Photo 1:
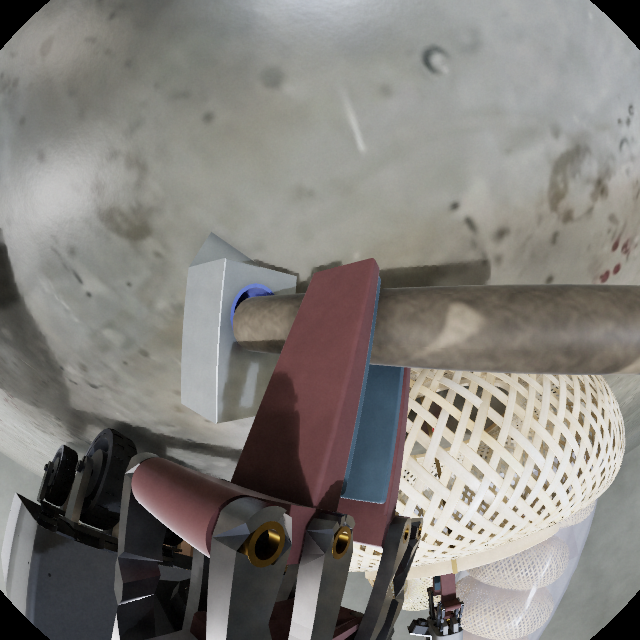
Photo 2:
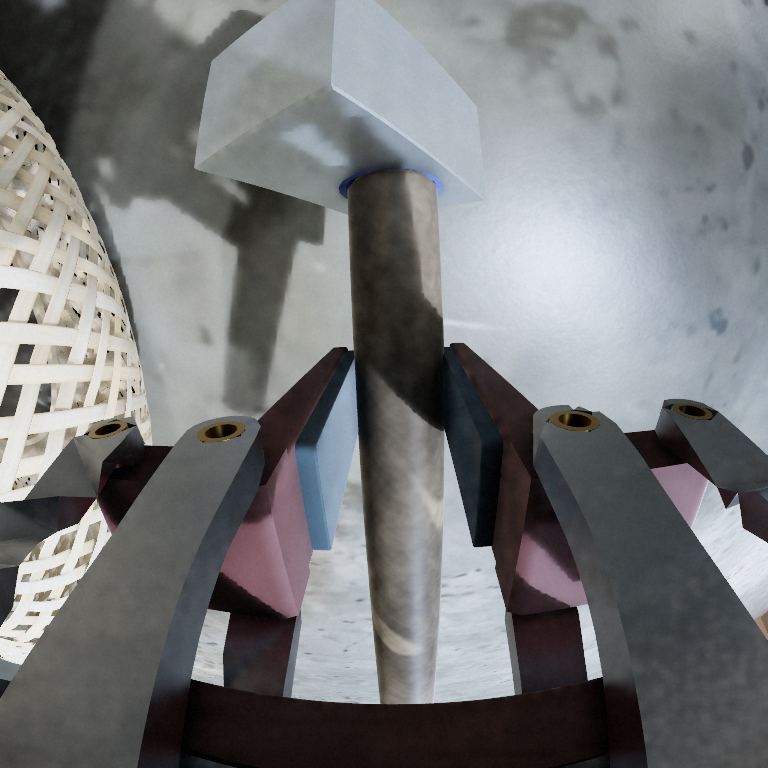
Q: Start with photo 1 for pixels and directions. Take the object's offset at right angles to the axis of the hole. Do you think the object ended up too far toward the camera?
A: Yes
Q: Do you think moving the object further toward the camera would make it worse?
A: Yes
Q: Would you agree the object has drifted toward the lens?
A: Yes
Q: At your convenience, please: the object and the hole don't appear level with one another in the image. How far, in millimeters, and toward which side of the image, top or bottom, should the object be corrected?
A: Toward the top, 3.8 mm
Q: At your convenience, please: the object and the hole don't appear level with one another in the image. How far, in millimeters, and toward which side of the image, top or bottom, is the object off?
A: Toward the bottom, 3.8 mm
